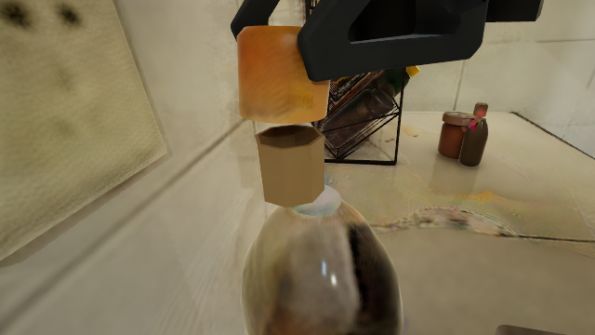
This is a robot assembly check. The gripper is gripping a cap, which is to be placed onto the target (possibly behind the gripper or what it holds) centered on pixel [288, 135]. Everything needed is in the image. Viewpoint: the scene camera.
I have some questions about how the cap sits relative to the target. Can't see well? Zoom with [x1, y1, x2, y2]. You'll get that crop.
[200, 0, 370, 170]
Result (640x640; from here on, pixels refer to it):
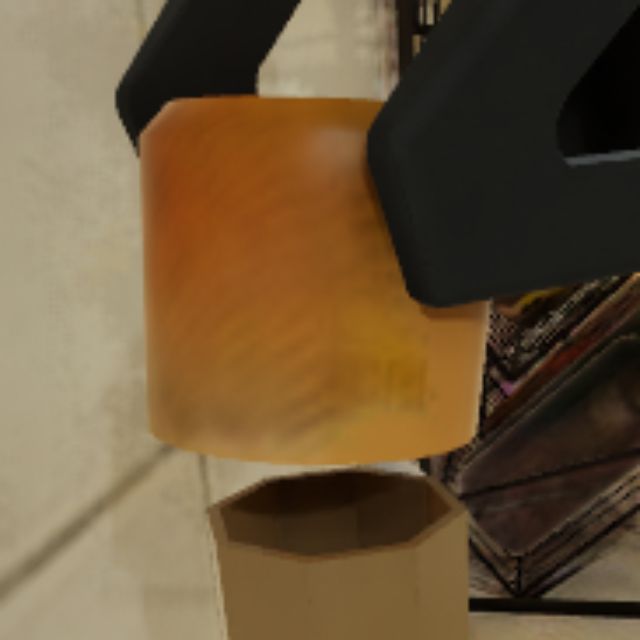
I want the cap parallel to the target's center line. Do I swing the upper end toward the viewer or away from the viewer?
toward
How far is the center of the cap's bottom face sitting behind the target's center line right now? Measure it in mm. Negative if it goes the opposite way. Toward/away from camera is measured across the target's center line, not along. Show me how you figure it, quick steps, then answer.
Bottom at (313, 423), target at (334, 509)
Gap along the axis ≈ 9.8 mm
Pushed straight on, it lands at (320, 513)
Its miss has a component of 3.1 px toward the viewer
Scale that way ≈ 3.31 px/mm
Offset = 3.1 / 3.31 = 0.9 mm
=> -0.9
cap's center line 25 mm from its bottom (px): (315, 153)
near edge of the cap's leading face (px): (316, 465)
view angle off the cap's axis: 78°
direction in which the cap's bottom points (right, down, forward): [-0.03, 0.92, 0.40]
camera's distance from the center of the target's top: 11.0 cm
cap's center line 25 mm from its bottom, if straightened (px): (291, 154)
